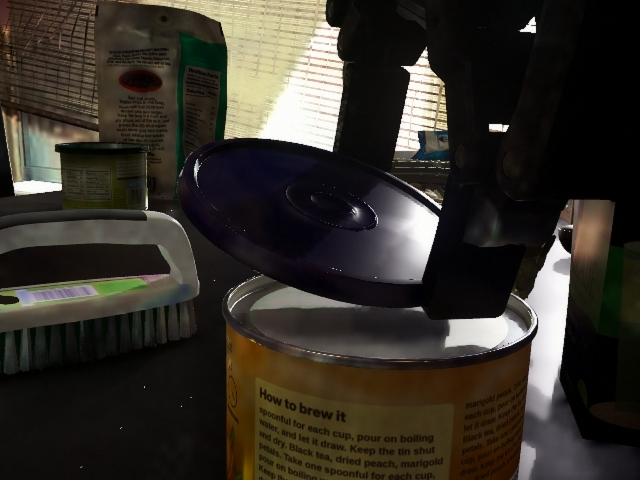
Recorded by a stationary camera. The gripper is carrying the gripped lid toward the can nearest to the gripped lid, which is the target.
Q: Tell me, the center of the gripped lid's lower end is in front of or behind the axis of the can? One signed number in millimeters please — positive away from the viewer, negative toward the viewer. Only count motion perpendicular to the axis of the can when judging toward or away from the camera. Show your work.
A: Lower end at (325, 219), can at (377, 300)
Gap along the axis ≈ 19.4 mm
Pushed straight on, it lands at (323, 282)
Its miss has a component of 16.2 px away from the viewer
Scale that way ≈ 0.97 px/mm
Offset = 16.2 / 0.97 = 16.7 mm
=> 16.7

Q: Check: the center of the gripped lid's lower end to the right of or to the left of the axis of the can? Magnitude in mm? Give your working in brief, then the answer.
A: Lower end at (325, 219), can at (377, 300)
Gap along the axis ≈ 19.4 mm
Pushed straight on, it lands at (323, 282)
Its miss has a component of 54.5 px to the left
Scale that way ≈ 3.4 px/mm
Offset = 54.5 / 3.4 = 16.0 mm
=> 16.0 mm left

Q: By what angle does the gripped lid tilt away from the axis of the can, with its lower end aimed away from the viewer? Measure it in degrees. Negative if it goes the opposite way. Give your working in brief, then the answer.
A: If it were straight, the gripped lid would be seen about 80° from end-on
It's seen about 66° from end-on
Its top leans 80 - 66 = 14° toward the viewer, so its lower end points away from the viewer
=> 14

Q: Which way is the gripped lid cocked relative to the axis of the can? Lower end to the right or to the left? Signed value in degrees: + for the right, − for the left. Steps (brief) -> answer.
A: Lower end at (325, 219)
10 mm back along its center line: (335, 190)
If it were straight, that would be at (326, 186)
The difference has a component of 9.5 px to the right
At about 3.38 px/mm, that's 9.5 / 3.38 = 2.8 mm
Its top leans asin(2.8 / 10) = 16° that way, so its lower end points to the left
=> -16
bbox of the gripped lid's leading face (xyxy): [177, 154, 466, 309]
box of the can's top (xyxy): [223, 263, 539, 360]
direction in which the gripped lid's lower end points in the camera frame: [-0.29, 0.85, 0.43]
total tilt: 21°
